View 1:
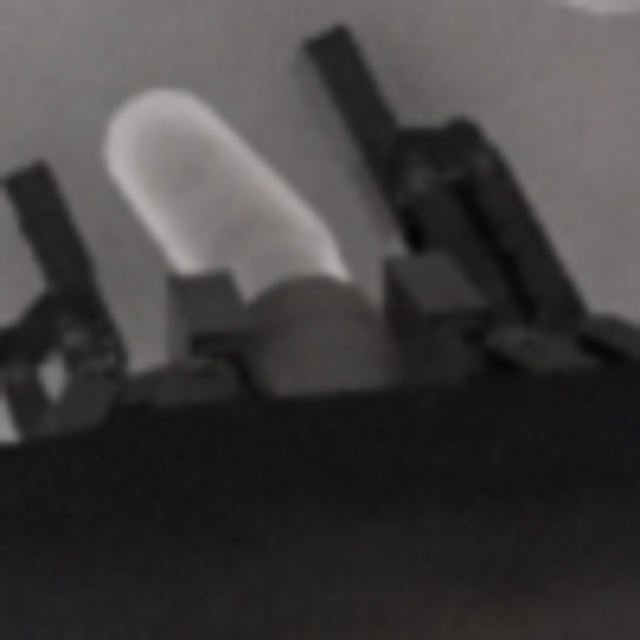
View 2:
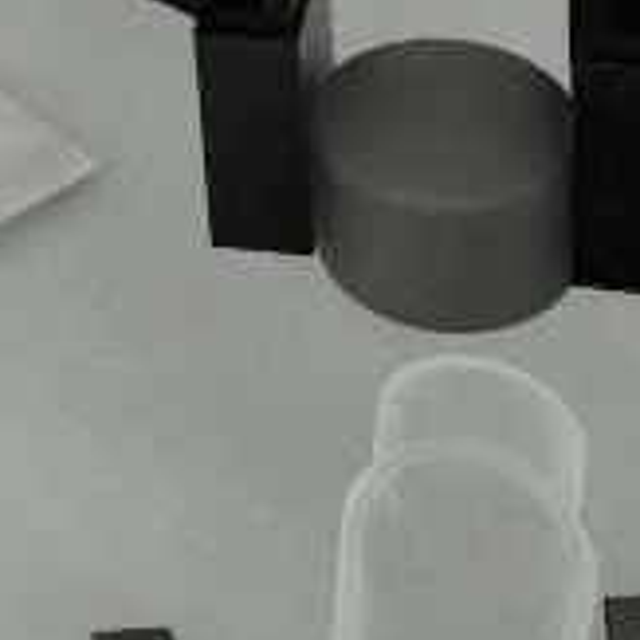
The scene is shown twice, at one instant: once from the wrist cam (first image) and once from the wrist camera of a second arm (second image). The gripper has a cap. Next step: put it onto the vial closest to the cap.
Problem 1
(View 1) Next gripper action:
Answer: Tilt the cap's rear end 5° to the right and 3° toward the top of the picture, pivoting on its leading end. Move the cap 3.9 mm to the right. Then push it straight on.
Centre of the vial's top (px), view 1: [296, 304]
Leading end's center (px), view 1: [303, 346]
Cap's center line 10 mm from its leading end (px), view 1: [320, 381]
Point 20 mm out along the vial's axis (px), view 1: [344, 360]
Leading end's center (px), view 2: [446, 241]
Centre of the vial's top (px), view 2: [481, 415]
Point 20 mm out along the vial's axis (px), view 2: [503, 211]
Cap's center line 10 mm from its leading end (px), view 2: [443, 137]
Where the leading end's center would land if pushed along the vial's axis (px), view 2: [431, 398]
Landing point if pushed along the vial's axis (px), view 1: [268, 302]
